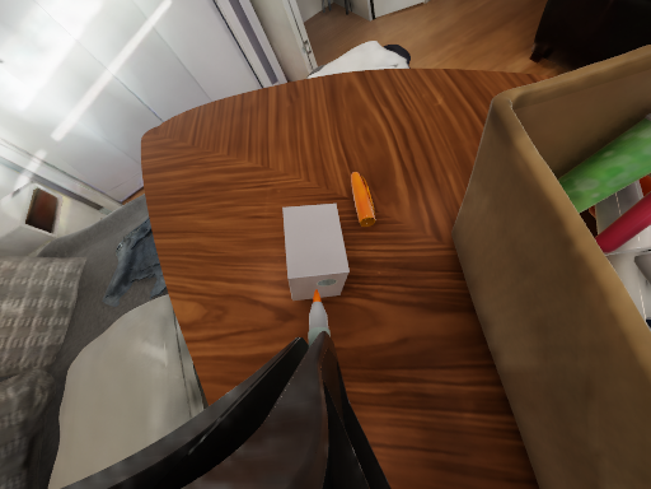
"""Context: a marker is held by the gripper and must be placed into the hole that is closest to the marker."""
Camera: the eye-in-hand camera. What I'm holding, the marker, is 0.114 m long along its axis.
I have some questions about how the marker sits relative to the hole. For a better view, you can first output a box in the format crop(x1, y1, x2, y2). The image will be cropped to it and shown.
crop(260, 250, 390, 380)
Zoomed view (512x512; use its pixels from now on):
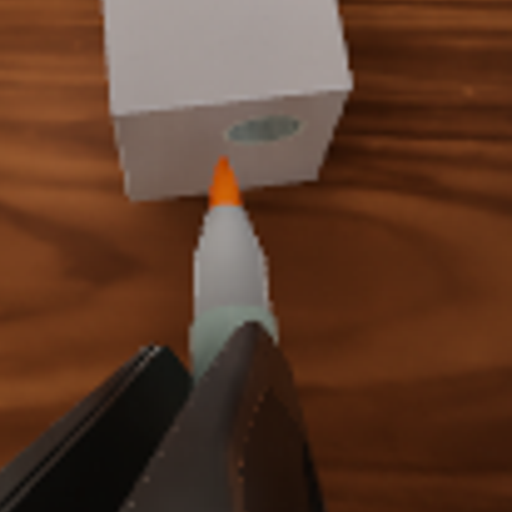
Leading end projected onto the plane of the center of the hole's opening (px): (219,127)
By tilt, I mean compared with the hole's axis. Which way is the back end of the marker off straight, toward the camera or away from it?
Toward the camera, by 12°.
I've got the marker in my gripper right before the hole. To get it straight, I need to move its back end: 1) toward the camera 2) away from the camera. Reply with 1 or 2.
2
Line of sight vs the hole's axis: 72°
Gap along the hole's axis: 5 mm
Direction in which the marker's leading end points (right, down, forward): [-0.07, -0.77, 0.64]
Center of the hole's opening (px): (264,130)
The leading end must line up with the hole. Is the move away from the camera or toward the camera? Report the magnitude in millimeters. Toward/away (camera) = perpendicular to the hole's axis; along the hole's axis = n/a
Hard to tell from this view: probably between 4 mm toward and 7 mm away. I'd look again from closer, or from another side.
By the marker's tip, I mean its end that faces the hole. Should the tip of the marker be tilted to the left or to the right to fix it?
The tip should be tilted to the left.
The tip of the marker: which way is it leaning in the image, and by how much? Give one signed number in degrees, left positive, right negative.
-3°
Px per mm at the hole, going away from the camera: 2.0
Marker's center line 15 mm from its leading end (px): (227,249)
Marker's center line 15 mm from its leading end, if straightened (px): (235,256)
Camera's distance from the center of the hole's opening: 15.7 cm
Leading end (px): (222,156)
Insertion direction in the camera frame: [-0.14, -0.88, 0.46]
